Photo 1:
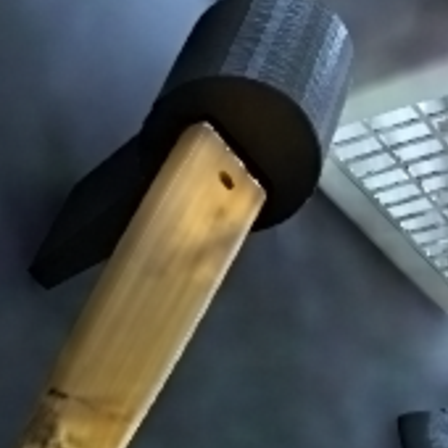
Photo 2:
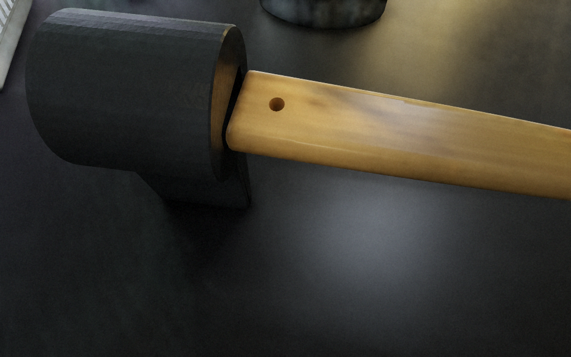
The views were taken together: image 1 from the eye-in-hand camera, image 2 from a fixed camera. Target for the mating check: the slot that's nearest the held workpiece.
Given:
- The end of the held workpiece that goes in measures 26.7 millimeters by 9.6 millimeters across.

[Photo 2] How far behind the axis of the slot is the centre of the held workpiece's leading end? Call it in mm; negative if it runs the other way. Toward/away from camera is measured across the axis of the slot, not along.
0.0
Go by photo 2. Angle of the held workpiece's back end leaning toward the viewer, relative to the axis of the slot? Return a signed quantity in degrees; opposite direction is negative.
+4.5
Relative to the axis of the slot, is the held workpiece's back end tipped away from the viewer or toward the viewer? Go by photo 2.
toward
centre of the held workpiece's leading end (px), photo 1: (225, 162)
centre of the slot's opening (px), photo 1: (226, 160)
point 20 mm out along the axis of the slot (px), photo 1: (206, 206)
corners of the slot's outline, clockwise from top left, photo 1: (174, 131), (207, 109), (278, 188), (244, 208)
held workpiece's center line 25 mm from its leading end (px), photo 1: (198, 213)
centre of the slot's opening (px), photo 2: (232, 107)
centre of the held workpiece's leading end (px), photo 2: (236, 108)
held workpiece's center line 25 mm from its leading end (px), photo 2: (317, 120)
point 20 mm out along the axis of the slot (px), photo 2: (297, 115)
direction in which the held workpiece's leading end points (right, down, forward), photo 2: [-0.98, -0.17, 0.11]
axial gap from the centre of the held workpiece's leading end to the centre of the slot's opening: 1.1 mm
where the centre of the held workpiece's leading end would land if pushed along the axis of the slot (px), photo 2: (233, 108)
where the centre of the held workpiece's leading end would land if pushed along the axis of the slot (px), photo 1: (226, 160)
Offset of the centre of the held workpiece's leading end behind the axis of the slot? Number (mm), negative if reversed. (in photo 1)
0.0
